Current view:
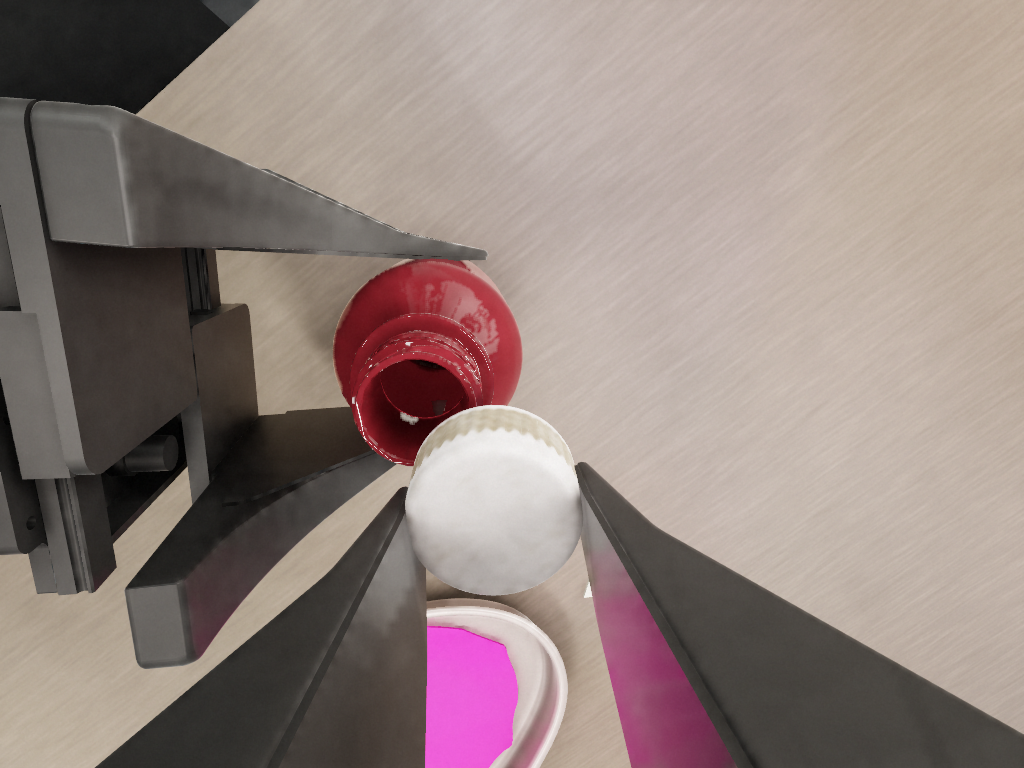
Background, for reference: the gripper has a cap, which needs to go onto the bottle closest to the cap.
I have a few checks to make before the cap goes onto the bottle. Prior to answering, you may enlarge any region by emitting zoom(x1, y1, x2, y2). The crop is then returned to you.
zoom(280, 170, 710, 600)
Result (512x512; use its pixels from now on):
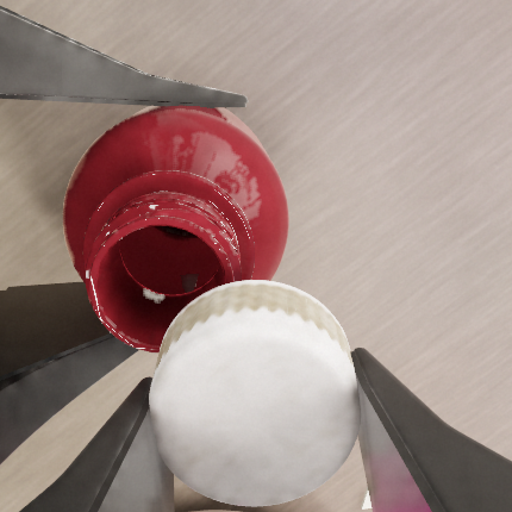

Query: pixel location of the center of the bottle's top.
(162, 287)

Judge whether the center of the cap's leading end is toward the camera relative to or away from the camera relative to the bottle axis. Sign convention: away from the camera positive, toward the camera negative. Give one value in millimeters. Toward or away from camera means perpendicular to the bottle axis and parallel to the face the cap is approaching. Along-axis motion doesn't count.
+9

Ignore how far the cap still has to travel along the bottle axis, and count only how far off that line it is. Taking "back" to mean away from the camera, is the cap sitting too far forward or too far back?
too far back

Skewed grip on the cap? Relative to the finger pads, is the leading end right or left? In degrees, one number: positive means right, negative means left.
+1

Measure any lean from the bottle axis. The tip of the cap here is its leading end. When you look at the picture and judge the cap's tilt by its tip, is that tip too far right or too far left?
The tip is too far right.

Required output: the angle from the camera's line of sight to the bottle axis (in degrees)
19 degrees

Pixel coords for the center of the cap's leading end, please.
(255, 368)

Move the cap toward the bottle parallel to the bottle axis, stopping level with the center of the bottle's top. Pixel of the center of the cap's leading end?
(251, 339)

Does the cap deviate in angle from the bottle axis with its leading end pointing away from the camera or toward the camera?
toward

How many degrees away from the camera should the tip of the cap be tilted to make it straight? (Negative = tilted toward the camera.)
4°

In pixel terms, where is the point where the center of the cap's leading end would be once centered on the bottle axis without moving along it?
(156, 311)

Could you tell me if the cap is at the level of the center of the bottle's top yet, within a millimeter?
no

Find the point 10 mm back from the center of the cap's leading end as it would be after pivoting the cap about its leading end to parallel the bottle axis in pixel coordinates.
(259, 398)

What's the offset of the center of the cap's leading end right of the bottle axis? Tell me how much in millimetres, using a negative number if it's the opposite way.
+15

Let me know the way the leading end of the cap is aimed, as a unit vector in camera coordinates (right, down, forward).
[-0.03, -0.34, 0.94]

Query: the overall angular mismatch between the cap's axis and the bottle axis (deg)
5 degrees
